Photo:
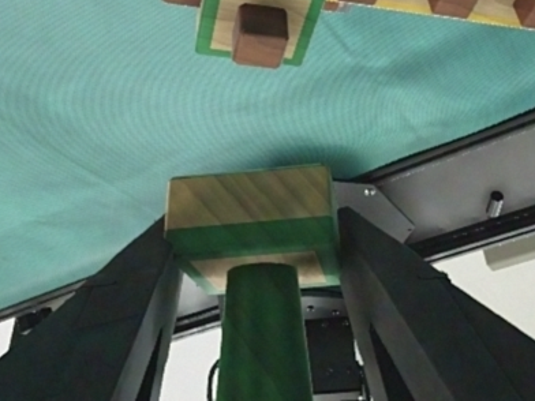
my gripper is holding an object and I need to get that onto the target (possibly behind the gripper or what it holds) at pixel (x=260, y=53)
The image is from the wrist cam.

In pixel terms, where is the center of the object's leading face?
(261,196)
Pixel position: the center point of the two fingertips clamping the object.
(260,216)
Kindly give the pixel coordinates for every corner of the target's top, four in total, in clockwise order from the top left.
(240,32), (289,39), (279,72), (232,66)
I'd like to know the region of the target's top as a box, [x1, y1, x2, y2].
[232, 32, 289, 72]
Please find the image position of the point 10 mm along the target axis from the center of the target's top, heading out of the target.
(261,82)
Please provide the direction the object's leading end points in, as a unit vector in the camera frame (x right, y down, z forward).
[-0.05, -0.85, 0.52]
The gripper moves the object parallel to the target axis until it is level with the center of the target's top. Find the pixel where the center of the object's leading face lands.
(257,47)
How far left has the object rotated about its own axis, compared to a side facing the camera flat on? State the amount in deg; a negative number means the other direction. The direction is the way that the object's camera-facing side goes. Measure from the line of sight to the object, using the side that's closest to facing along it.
10
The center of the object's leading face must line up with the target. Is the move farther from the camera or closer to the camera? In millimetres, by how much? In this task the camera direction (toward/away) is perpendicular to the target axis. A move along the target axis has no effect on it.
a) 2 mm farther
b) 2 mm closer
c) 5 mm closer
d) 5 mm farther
a
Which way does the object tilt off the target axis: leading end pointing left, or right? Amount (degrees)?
1° right
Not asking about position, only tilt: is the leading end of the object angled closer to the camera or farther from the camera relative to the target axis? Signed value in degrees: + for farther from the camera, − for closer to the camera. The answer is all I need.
-11
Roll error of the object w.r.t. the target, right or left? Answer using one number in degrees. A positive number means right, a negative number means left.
-21
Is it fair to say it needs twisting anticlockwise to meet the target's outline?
No
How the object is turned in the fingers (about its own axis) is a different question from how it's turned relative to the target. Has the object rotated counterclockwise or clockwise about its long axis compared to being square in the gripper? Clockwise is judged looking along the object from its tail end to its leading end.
Counterclockwise
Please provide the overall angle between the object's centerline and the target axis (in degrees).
11
